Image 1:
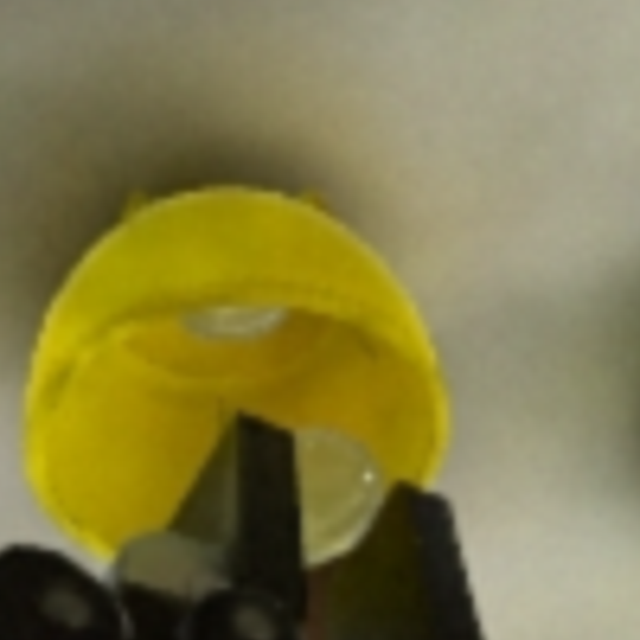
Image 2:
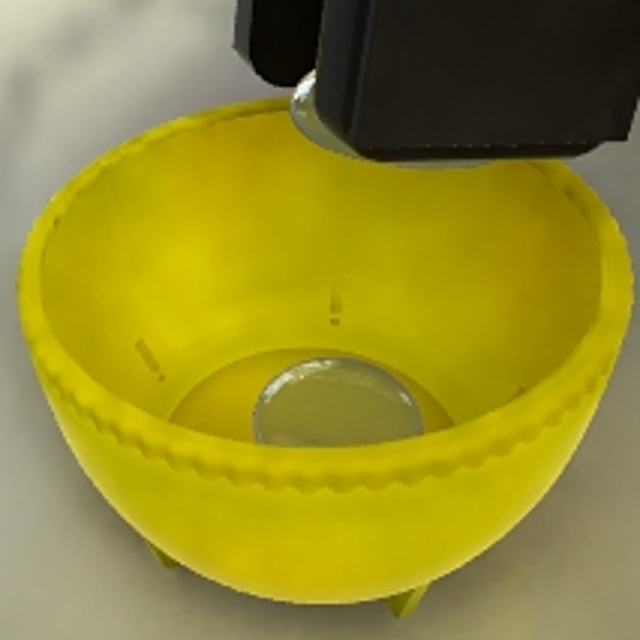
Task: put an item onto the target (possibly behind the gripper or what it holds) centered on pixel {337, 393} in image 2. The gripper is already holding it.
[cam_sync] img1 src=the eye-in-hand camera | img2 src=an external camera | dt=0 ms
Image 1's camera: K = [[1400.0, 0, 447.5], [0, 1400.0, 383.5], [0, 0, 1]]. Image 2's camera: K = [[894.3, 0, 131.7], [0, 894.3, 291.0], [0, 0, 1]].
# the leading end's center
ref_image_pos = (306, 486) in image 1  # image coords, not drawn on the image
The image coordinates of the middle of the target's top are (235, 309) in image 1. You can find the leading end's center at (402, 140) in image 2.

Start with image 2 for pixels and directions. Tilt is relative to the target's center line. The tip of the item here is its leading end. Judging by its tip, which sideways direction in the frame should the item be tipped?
Right
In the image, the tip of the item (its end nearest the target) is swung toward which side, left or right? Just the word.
left
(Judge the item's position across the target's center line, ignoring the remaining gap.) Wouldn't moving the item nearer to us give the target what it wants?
No
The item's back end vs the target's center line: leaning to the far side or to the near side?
far side
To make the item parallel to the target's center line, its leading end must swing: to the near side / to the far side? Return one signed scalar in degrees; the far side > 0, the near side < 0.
13
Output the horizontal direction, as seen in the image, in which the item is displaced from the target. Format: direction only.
right
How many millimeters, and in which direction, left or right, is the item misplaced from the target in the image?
5.1 mm, right
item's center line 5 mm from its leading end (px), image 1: (309, 508)
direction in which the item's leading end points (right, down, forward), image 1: [-0.16, -0.50, 0.85]
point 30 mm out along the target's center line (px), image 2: (342, 177)
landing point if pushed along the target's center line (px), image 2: (382, 418)
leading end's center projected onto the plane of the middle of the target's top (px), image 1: (276, 303)
